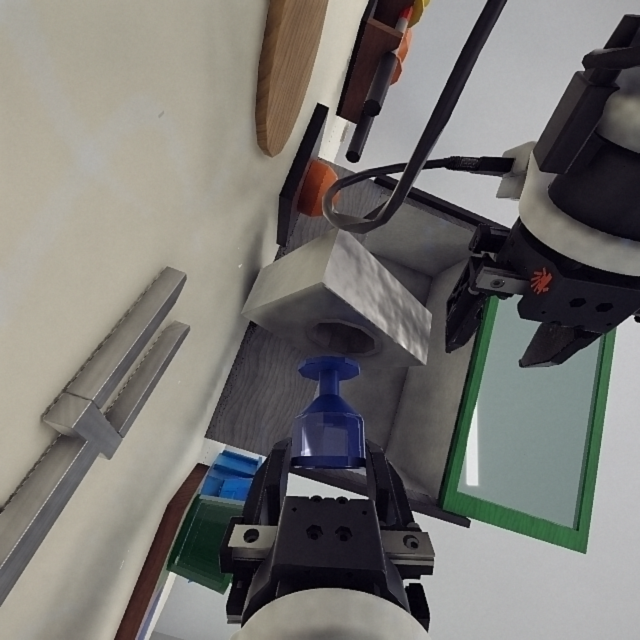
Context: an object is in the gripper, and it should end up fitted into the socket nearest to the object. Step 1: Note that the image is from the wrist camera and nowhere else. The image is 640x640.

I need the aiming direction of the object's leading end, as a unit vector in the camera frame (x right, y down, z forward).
[0.02, -0.88, 0.47]

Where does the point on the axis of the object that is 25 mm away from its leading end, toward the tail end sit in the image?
(329, 402)

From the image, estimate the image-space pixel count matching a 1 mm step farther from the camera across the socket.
0.6

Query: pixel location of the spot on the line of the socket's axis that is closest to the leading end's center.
(337, 359)

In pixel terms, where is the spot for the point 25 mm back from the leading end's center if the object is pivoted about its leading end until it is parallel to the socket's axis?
(319, 401)

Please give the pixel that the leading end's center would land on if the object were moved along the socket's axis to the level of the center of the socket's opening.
(334, 347)

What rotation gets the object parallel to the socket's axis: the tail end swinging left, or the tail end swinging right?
Left

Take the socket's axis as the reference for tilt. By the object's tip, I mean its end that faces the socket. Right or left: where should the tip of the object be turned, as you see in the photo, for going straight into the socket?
right

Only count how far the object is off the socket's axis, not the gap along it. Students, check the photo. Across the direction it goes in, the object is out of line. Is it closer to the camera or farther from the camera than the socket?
Farther

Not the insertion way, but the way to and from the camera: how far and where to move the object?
18.4 mm closer to the camera

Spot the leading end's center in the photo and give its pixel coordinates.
(329, 367)

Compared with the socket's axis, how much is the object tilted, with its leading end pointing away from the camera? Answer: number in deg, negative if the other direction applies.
1.4

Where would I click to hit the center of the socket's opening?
(342, 339)
